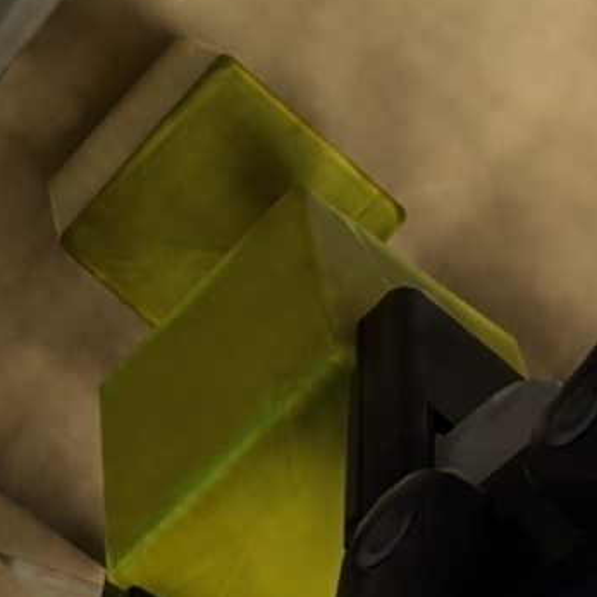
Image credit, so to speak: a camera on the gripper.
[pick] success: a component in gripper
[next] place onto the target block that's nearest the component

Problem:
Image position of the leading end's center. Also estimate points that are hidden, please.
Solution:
(307, 361)

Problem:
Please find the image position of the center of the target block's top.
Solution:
(235, 229)

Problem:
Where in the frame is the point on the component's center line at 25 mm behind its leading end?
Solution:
(339, 531)

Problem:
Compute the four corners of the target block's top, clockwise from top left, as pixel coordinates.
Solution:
(225, 48), (414, 215), (245, 410), (54, 244)

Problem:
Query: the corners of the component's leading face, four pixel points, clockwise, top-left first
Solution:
(297, 178), (518, 338), (316, 530), (94, 385)

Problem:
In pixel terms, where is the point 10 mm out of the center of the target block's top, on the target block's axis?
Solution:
(244, 241)

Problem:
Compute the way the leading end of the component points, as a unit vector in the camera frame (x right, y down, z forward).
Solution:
[-0.09, -0.42, 0.90]

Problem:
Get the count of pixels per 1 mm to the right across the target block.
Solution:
8.8

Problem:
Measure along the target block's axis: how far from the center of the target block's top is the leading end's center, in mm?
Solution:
Hard to tell when looking along the axis: about 22 to 49 mm. A side view would settle it.

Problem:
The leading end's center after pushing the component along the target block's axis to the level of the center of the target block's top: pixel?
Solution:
(261, 297)

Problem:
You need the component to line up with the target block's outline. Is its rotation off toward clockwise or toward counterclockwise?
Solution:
It's off toward counterclockwise.

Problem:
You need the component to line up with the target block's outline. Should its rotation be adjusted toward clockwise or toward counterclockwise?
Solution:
It should be adjusted toward clockwise.

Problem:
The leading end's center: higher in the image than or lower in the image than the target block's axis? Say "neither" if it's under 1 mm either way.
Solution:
Lower

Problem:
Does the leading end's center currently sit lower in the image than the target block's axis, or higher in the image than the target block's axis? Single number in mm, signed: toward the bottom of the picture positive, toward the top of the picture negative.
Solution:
+7.7

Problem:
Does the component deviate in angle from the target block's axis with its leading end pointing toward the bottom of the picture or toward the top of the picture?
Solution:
Up

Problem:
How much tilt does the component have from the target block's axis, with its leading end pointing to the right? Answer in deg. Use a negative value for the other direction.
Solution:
0
